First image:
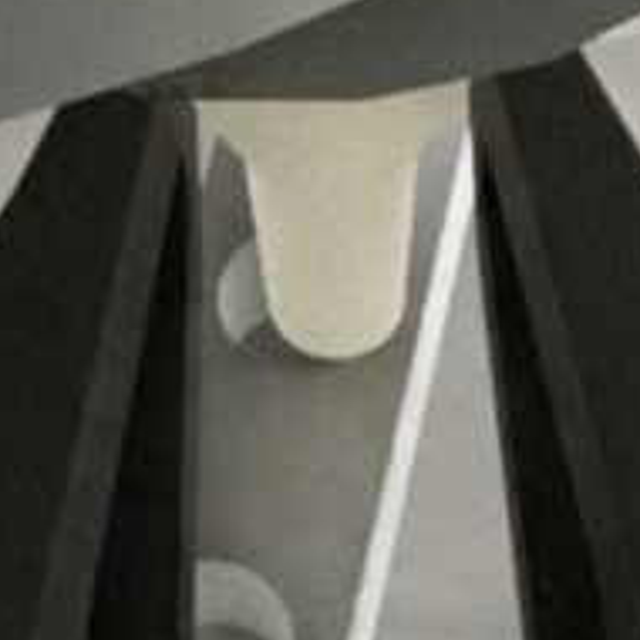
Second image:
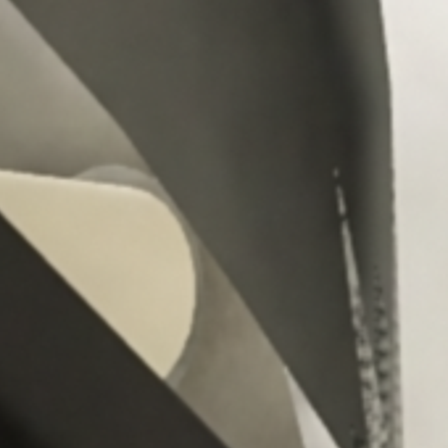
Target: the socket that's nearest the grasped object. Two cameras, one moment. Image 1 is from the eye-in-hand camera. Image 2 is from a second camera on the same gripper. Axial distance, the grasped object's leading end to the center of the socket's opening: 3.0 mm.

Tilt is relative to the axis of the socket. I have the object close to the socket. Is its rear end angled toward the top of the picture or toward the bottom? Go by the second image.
Top

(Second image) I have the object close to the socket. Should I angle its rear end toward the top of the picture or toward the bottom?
Bottom

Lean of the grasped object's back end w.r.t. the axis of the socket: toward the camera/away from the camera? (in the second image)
away

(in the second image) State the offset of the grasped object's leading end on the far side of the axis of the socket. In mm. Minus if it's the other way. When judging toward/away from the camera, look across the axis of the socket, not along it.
-4.0
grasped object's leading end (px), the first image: (336, 300)
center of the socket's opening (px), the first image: (299, 296)
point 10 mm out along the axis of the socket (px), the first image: (297, 243)
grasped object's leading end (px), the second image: (122, 293)
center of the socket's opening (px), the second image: (110, 293)
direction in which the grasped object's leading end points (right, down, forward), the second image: [0.77, 0.03, 0.63]
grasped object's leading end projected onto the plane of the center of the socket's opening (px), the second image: (159, 292)
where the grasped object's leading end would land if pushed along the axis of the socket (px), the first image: (336, 315)

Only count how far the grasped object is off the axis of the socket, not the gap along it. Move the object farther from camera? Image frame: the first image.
Yes

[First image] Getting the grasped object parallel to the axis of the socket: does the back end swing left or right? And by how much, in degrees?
right, 1°

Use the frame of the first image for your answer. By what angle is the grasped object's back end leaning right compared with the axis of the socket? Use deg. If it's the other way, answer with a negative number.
-1

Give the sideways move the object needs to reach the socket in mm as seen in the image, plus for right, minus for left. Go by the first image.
-3.4 mm

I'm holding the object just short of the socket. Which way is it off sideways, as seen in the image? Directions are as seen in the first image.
Right.
